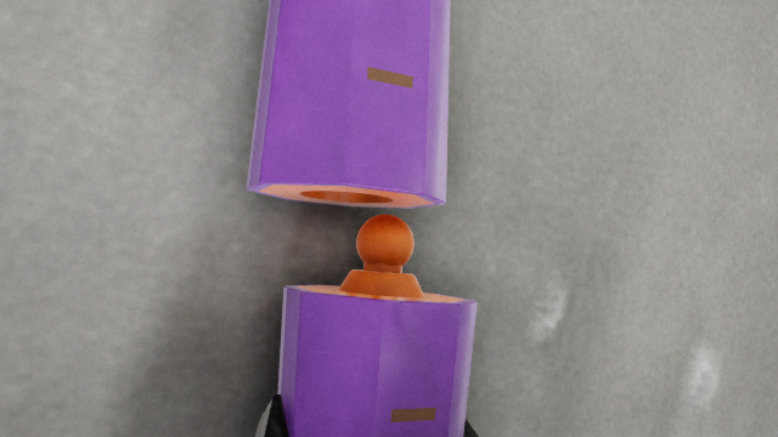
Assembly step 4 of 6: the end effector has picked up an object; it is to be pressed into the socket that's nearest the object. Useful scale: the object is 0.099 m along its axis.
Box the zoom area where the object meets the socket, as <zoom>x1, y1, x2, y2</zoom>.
<zoom>210, 100, 520, 410</zoom>
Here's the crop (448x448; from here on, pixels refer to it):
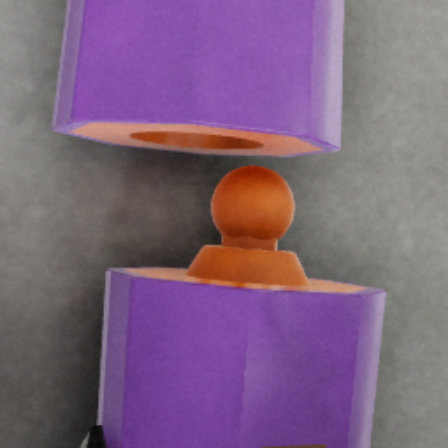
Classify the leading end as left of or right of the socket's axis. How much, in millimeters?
Right, 7.9 mm
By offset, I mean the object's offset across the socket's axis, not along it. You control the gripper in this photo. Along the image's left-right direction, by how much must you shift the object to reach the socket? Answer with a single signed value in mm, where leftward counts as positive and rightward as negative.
+7.9 mm
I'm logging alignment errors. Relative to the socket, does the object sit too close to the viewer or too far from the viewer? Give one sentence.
It sits too far from the viewer.
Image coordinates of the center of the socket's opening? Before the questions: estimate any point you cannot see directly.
[197, 140]
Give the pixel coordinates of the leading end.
[256, 165]
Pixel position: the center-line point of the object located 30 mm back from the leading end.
[237, 395]
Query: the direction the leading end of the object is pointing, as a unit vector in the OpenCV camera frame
[0.08, -0.99, 0.08]
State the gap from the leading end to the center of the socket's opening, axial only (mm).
2.4 mm
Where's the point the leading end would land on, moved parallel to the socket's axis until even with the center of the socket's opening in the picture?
[257, 147]
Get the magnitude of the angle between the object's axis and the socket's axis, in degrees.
1°
